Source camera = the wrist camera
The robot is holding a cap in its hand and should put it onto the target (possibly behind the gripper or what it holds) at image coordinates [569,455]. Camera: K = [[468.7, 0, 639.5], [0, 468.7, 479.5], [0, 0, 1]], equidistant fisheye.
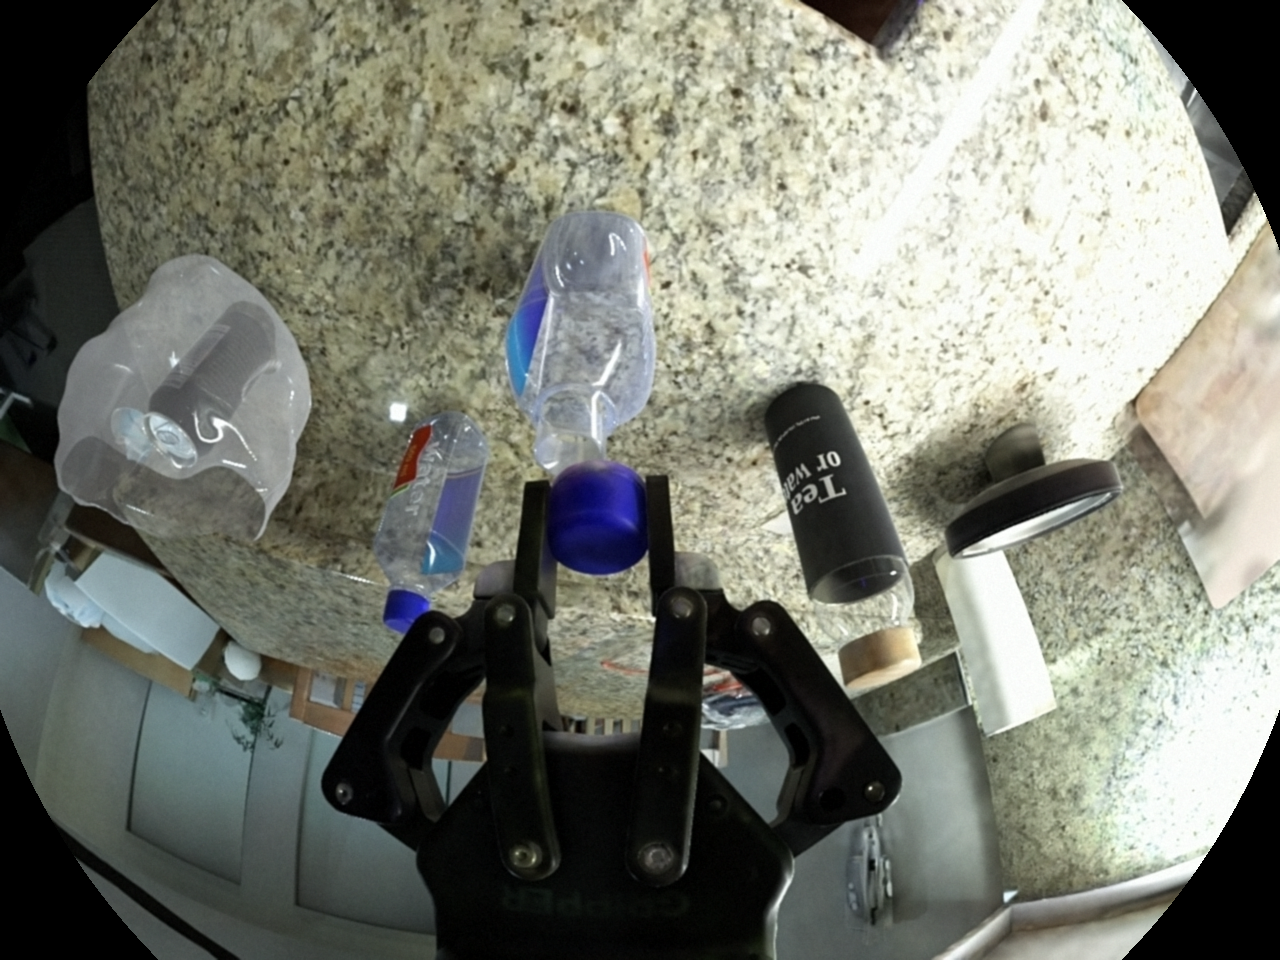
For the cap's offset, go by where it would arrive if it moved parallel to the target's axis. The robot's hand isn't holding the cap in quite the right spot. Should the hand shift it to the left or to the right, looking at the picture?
It should shift it to the left.

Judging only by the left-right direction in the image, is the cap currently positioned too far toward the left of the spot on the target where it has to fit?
No

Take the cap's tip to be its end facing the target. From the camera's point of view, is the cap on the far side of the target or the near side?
The near side

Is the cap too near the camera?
Yes

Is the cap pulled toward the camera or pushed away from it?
pulled

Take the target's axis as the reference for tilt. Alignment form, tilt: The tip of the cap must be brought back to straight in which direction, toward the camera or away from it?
The tip must be brought back 6° toward the camera.

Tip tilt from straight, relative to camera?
6° away from the camera.
